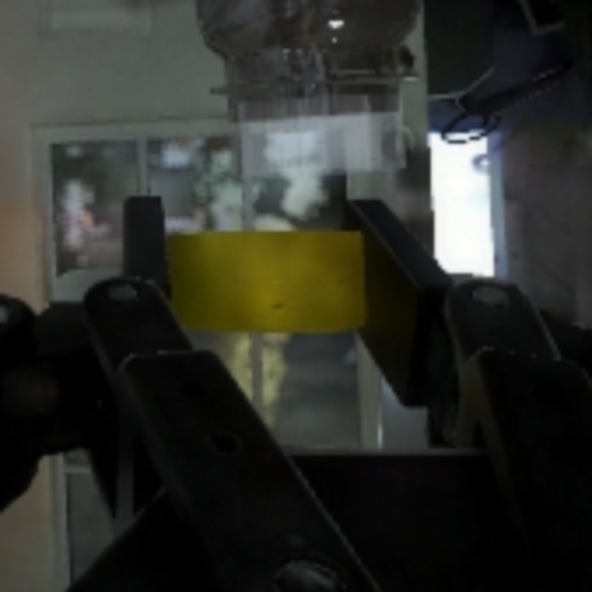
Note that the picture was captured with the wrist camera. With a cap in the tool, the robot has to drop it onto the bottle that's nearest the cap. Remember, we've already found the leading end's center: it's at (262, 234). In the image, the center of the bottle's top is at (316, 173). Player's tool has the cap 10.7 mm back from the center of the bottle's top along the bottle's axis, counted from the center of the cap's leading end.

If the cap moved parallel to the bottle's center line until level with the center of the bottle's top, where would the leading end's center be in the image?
(258, 174)
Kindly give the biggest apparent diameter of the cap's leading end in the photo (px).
195 px
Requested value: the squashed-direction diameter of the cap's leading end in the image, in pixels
7 px
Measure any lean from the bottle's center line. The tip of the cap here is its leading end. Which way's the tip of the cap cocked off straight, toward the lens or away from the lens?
Away
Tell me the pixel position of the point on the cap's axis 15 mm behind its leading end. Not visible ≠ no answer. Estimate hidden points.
(265, 319)
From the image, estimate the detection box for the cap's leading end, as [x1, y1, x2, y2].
[166, 230, 361, 237]
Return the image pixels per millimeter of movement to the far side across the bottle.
0.3
